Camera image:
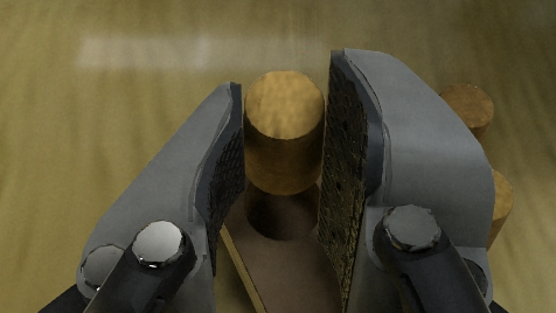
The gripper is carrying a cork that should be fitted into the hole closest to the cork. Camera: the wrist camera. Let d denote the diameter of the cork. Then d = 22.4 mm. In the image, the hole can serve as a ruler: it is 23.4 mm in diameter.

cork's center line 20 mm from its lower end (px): (283, 123)
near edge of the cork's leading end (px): (282, 196)
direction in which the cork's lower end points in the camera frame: [0.02, 0.50, 0.86]
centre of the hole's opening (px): (283, 202)
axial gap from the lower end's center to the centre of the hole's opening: 2.16 cm
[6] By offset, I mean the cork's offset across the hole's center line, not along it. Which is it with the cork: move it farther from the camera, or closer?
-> Move it closer to the camera, 3.7 mm.
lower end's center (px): (282, 155)
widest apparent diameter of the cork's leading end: 84 px
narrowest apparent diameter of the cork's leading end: 78 px
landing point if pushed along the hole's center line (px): (282, 190)
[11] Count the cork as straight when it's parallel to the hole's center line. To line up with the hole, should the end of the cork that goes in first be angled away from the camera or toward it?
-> toward
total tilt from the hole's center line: 6 degrees
